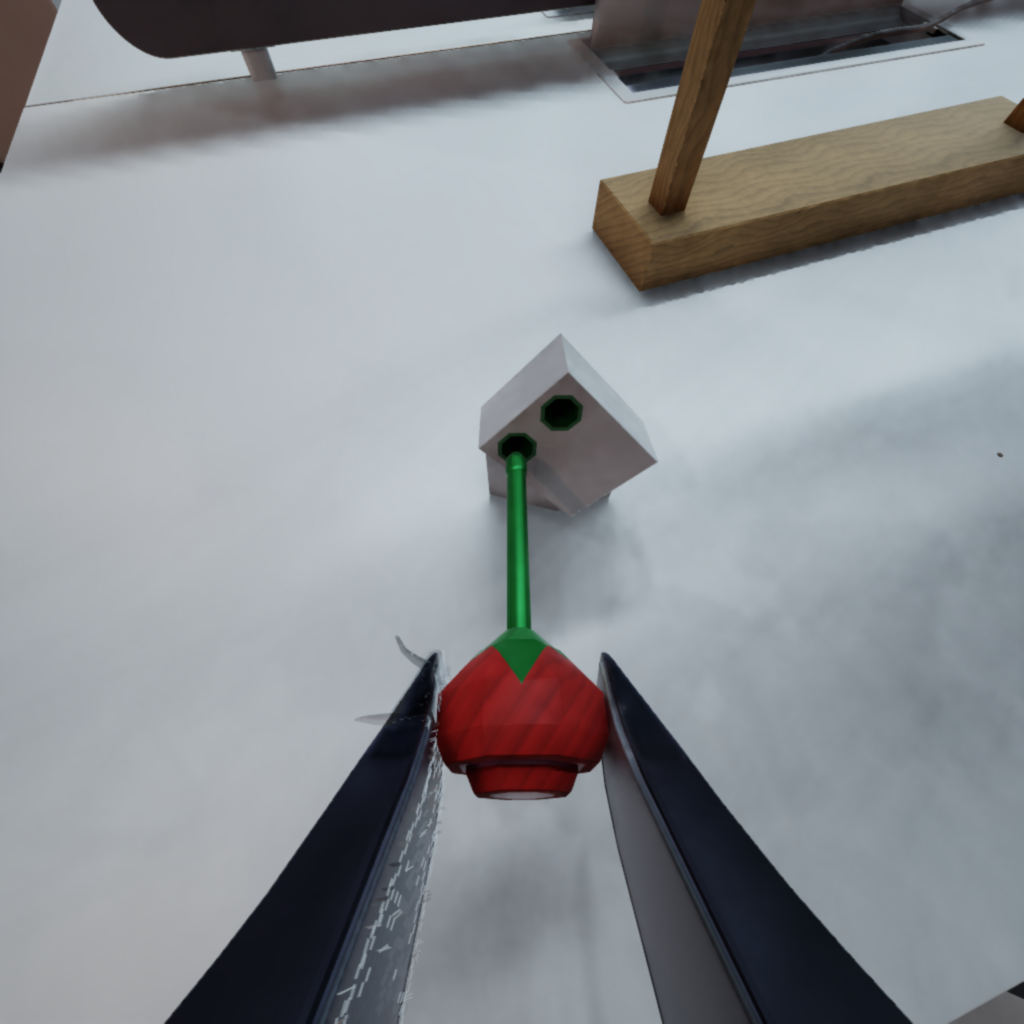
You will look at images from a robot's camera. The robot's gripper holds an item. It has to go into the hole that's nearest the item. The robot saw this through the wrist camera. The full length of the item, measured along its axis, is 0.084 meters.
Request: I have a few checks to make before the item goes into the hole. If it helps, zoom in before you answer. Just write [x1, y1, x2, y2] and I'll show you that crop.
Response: [420, 400, 590, 570]
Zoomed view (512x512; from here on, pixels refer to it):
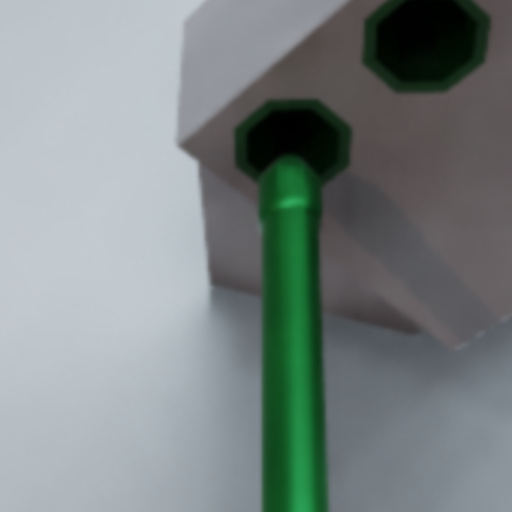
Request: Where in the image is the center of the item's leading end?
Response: [289, 162]
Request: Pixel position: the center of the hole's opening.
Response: [292, 147]
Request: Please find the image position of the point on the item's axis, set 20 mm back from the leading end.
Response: [291, 320]
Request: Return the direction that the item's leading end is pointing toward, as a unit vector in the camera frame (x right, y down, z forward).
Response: [-0.01, -0.78, 0.62]
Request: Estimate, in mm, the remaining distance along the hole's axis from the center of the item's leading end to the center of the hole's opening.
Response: 4.5 mm
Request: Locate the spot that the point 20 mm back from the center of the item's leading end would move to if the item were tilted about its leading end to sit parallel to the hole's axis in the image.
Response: [293, 308]
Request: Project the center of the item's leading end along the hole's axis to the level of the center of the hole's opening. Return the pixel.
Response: [288, 134]
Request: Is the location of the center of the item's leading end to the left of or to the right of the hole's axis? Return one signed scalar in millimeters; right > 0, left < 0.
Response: -0.4
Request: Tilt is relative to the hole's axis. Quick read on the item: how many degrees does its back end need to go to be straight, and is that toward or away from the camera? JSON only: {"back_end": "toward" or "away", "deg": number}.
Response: {"back_end": "toward", "deg": 5}
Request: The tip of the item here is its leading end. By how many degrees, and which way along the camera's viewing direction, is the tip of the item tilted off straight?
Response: 5° toward the camera
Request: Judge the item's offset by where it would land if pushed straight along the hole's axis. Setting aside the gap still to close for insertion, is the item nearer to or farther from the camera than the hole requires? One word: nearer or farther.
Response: nearer
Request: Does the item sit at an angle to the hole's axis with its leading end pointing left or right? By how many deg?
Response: 0°
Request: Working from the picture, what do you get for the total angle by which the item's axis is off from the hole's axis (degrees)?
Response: 5
